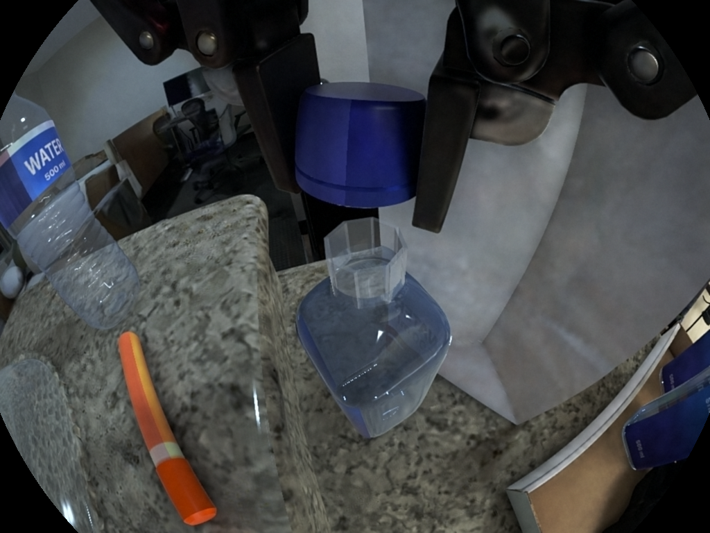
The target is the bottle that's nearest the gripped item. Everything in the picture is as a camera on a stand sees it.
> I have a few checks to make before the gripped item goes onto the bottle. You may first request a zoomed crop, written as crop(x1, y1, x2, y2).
crop(210, 0, 520, 310)
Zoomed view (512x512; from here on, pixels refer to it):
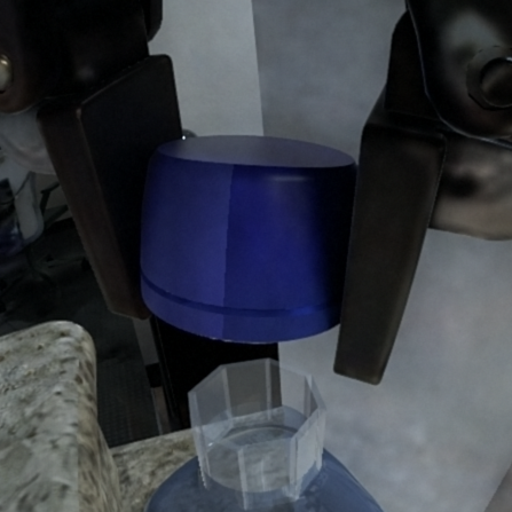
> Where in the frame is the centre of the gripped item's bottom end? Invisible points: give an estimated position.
(248,288)
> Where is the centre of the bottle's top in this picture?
(254,399)
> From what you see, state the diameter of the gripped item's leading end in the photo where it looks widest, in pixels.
210
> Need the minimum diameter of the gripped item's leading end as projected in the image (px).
99
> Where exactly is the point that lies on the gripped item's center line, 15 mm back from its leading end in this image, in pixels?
(253,193)
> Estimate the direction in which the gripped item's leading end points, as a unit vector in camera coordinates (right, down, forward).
[-0.04, 0.68, 0.73]
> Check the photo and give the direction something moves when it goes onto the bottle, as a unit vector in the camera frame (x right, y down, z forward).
[0.08, 0.69, 0.72]
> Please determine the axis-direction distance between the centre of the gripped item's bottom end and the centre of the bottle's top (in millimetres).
23.3
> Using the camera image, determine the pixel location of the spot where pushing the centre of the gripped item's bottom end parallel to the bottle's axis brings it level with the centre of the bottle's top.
(256,403)
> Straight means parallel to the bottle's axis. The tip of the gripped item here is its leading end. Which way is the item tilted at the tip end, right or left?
Left
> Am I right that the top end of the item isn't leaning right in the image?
No
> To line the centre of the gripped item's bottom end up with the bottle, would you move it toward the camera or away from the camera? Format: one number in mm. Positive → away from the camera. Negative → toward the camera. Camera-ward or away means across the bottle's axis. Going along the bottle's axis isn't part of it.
1.1
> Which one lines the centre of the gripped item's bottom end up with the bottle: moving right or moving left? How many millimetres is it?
0.3 mm left
